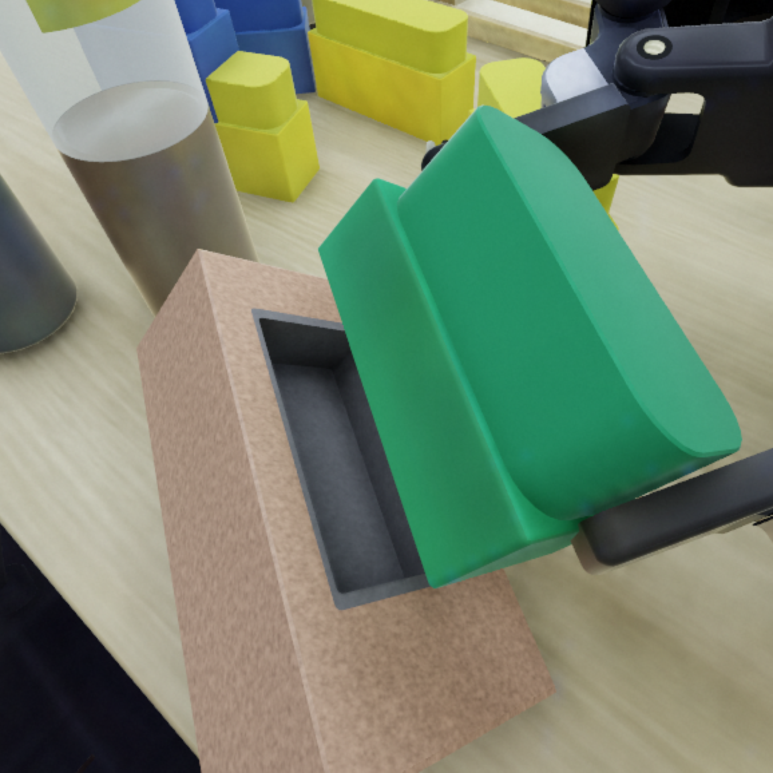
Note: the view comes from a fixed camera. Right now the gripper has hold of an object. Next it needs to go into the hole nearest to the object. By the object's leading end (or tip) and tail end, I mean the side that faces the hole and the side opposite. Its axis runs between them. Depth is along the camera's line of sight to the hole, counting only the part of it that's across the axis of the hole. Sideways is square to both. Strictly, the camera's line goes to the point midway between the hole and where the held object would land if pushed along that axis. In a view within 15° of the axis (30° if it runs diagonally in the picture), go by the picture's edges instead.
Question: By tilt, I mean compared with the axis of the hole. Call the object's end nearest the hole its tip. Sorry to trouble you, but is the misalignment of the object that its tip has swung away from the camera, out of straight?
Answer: Yes

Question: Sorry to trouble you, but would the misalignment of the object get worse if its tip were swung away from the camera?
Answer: Yes

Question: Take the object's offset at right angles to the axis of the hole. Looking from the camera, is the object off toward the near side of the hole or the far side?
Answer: Near side

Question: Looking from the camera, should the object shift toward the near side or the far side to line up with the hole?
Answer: Far side

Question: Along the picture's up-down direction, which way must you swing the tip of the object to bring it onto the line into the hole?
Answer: Downward

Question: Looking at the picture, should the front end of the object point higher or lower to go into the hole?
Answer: lower

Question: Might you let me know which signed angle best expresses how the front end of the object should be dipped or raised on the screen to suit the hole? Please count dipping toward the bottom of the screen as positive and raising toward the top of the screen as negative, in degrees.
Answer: +2°

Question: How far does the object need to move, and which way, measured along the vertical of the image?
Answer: 4 mm toward the top

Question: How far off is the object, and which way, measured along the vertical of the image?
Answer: 4 mm toward the bottom
